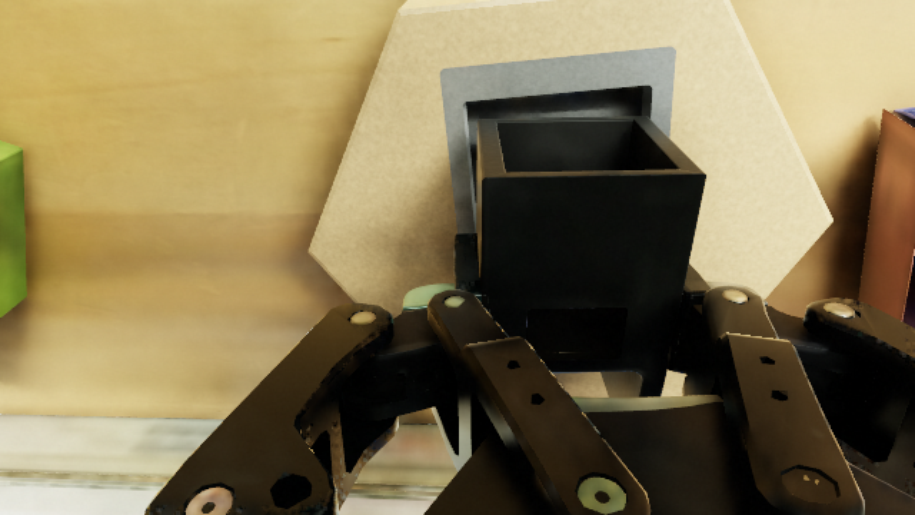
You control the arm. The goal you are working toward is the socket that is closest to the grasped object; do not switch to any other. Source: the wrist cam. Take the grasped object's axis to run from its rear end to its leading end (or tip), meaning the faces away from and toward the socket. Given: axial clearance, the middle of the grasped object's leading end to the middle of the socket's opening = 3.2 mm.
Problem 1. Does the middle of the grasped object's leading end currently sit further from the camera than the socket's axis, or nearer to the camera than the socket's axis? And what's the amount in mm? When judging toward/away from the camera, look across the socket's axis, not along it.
3.2 mm further
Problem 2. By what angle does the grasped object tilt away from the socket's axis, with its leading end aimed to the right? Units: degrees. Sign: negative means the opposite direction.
-4
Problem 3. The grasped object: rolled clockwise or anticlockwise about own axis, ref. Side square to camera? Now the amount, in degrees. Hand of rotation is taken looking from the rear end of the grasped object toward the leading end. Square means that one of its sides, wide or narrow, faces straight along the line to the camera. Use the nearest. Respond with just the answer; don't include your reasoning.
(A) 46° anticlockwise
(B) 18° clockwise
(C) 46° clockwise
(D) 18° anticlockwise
B
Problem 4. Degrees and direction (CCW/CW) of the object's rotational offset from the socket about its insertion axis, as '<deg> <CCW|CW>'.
5 CW
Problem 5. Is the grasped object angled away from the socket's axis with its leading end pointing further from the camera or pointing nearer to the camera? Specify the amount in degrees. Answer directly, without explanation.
0°
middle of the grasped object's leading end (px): (552, 253)
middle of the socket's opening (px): (559, 238)
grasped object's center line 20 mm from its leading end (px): (563, 290)
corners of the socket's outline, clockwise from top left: (462, 100), (652, 85), (637, 349), (487, 355)
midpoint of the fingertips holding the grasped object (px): (553, 261)
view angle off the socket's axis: 28°
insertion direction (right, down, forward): [0.06, -0.50, 0.87]
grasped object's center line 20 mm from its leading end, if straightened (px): (558, 291)
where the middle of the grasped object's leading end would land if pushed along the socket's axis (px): (551, 248)
